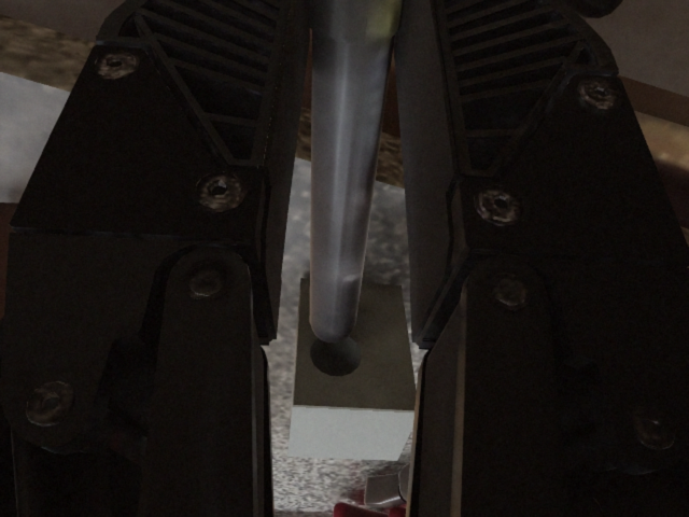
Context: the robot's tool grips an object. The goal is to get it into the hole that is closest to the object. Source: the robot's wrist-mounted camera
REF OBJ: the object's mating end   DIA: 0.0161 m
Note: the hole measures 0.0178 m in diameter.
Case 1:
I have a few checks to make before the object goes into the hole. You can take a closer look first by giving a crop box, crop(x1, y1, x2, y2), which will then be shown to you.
crop(190, 160, 470, 440)
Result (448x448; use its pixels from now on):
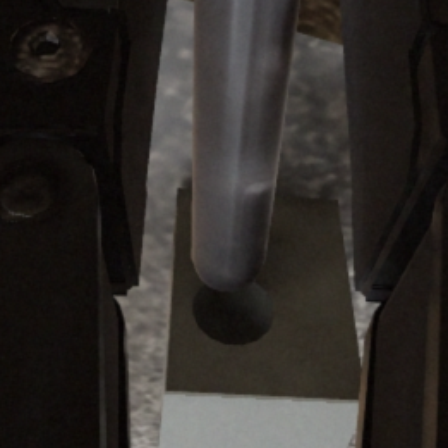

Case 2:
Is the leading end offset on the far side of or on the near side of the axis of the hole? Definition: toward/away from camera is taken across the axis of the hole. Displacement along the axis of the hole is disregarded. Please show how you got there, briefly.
Leading end at (227, 265), hole at (233, 309)
Gap along the axis ≈ 6.5 mm
Pushed straight in, it lands at (224, 284)
Its miss has a component of 23.0 px to the far side
Scale that way ≈ 3.72 px/mm
Offset = 23.0 / 3.72 = 6.2 mm
So: Far side

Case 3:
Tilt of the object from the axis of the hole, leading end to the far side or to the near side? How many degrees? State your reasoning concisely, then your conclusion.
Leading end at (227, 265)
50 mm back along its center line: (241, 85)
If it were straight, that would be at (259, 83)
The difference has a component of 4.4 px to the near side
At about 3.58 px/mm, that's 4.4 / 3.58 = 1.2 mm
Its back end leans asin(1.2 / 50) = 1° that way, so its leading end points to the far side
So: Far side, 1°

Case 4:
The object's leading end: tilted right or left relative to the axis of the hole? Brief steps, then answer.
Leading end at (227, 265)
50 mm back along its center line: (241, 85)
If it were straight, that would be at (259, 83)
The difference has a component of 18.0 px left
At about 5.82 px/mm, that's 18.0 / 5.82 = 3.1 mm
Its back end leans asin(3.1 / 50) = 4° that way, so its leading end points right
So: Right

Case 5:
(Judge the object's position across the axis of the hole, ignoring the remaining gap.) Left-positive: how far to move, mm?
-2.9 mm
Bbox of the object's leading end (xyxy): [194, 239, 261, 293]
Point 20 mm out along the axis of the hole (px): (245, 250)
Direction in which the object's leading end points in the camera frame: [-0.06, 0.71, 0.70]
